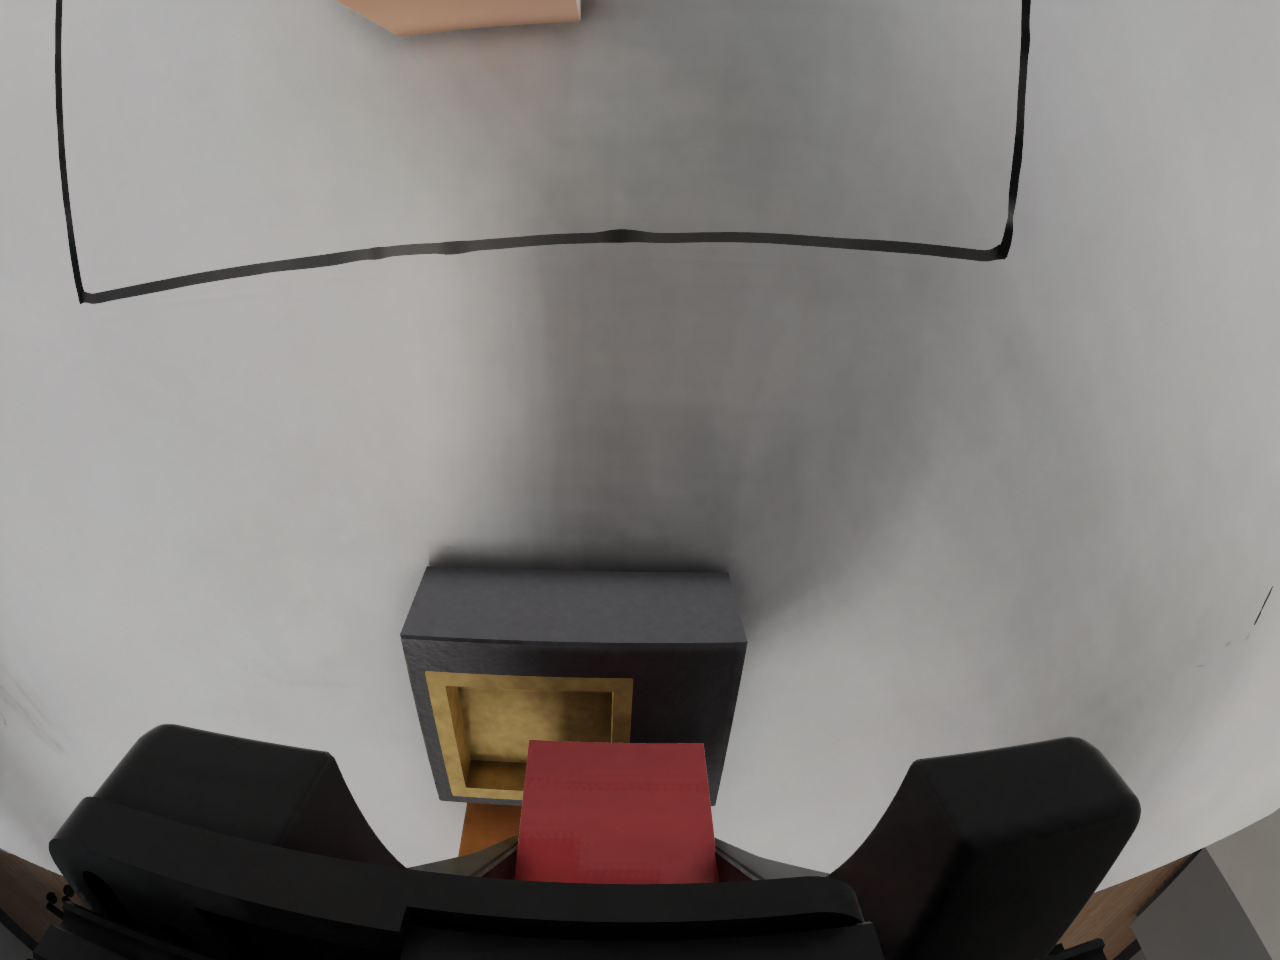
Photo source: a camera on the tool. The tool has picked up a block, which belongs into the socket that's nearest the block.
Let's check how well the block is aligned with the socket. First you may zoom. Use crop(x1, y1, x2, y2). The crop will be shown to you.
crop(270, 330, 900, 960)
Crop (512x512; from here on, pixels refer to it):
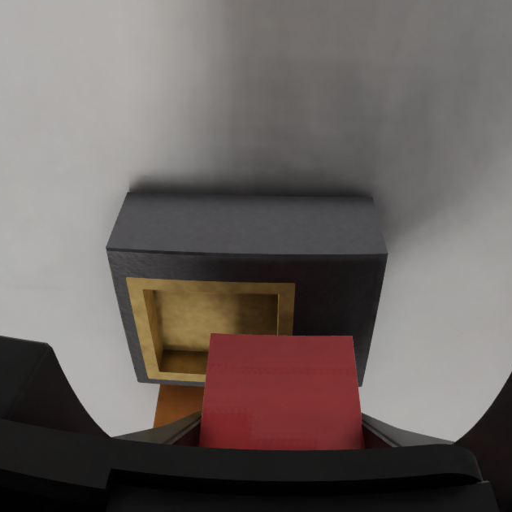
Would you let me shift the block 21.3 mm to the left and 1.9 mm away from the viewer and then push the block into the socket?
Not yet. Tilt the block's back end 4° toward the viewer, pivoting on its leading end. Then make that move, and guide it straight in.
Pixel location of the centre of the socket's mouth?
x=213, y=337
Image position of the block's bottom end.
x=280, y=373
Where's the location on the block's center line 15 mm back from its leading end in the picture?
x=280, y=414
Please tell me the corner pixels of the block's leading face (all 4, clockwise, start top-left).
x=210, y=332, x=352, y=334, x=338, y=404, x=219, y=402
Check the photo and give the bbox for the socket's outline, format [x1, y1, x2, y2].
[142, 289, 279, 376]
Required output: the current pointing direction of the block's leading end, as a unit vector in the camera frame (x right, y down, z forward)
[-0.03, -0.50, 0.86]
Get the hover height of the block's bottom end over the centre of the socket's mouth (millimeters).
15.2
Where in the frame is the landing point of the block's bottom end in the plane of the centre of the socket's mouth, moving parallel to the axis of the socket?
x=279, y=336
